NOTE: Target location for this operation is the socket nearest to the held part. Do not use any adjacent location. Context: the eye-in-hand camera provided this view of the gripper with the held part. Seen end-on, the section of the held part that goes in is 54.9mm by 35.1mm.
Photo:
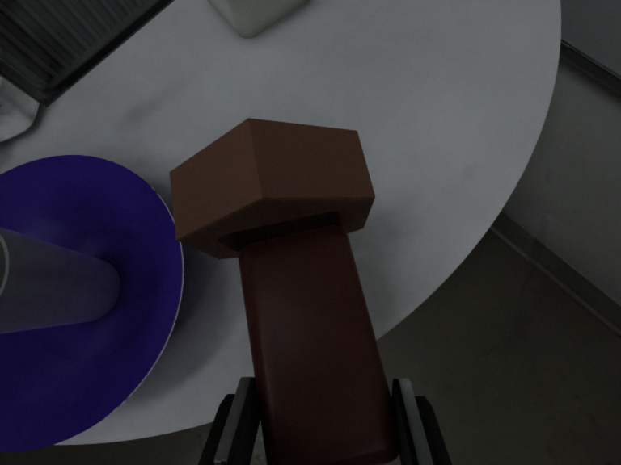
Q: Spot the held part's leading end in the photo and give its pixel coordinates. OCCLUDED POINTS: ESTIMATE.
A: (293, 240)
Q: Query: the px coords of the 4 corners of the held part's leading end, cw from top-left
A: (241, 243), (338, 221), (338, 237), (256, 256)
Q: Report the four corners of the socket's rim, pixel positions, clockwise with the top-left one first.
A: (211, 237), (343, 208), (341, 231), (238, 253)
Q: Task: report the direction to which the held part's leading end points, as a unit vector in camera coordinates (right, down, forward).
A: [-0.20, -0.93, 0.31]
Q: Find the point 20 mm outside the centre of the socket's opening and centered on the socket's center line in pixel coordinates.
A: (291, 272)
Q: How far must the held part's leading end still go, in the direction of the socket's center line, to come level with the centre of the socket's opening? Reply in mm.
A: 3.0 mm
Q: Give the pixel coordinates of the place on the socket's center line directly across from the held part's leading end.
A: (285, 239)
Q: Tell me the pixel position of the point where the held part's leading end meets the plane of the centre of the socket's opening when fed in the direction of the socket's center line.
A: (292, 235)
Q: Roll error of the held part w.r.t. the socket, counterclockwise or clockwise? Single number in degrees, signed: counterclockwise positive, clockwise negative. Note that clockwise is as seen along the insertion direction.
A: 1
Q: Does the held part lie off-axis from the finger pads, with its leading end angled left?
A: yes
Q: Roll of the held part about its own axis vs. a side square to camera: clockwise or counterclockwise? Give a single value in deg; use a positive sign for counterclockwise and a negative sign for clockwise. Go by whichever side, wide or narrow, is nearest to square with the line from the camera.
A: 5
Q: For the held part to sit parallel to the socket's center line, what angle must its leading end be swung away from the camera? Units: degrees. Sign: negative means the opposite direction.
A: -3
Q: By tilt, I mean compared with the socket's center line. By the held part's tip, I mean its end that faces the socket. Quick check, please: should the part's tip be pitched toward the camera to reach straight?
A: Yes
